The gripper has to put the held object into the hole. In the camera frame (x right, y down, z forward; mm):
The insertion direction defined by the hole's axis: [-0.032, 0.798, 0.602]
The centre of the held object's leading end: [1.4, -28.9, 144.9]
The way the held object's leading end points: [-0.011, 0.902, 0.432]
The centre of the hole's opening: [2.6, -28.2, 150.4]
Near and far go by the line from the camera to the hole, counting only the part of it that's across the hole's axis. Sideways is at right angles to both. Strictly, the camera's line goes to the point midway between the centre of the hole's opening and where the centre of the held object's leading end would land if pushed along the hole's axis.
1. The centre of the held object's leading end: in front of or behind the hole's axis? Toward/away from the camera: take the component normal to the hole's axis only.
in front
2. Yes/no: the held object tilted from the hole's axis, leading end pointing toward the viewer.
yes
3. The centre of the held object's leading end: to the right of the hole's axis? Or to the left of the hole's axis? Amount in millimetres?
1.3 mm left
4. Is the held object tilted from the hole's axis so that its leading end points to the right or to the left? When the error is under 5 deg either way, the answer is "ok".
ok
